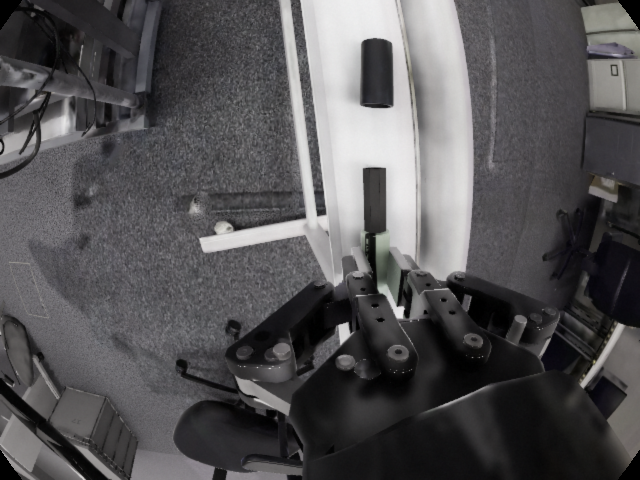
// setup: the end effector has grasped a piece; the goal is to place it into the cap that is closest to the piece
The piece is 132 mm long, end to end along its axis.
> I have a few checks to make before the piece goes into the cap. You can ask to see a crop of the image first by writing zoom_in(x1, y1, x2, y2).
zoom_in(250, 70, 470, 290)
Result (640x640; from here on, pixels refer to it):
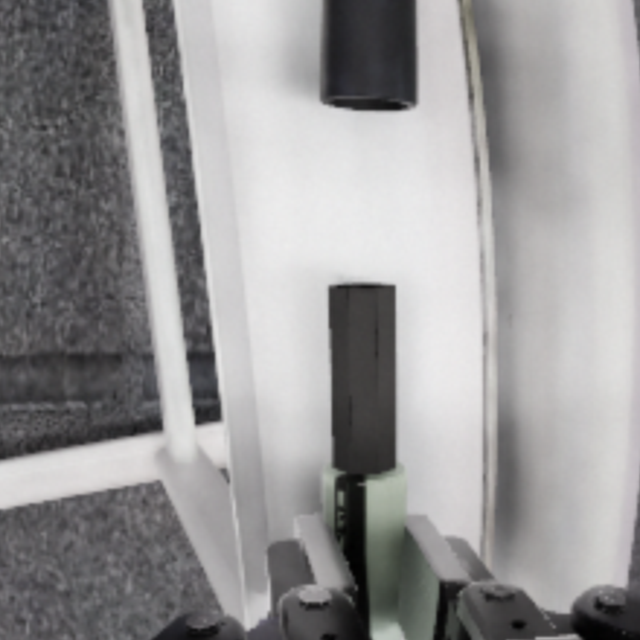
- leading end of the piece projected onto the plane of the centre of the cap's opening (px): (367, 102)

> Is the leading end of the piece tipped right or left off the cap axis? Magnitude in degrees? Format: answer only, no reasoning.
left, 5°

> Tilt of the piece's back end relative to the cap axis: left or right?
right
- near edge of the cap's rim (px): (368, 98)

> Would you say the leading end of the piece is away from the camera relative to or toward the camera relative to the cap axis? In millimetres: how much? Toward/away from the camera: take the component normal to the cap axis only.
Unclear from this view: probably between 14.0 mm toward and 1.0 mm away. I'd look again from closer, or from another side.
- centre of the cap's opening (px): (368, 104)
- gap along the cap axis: 35.5 mm
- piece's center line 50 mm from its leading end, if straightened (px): (344, 527)
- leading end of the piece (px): (361, 285)
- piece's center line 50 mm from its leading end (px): (364, 528)
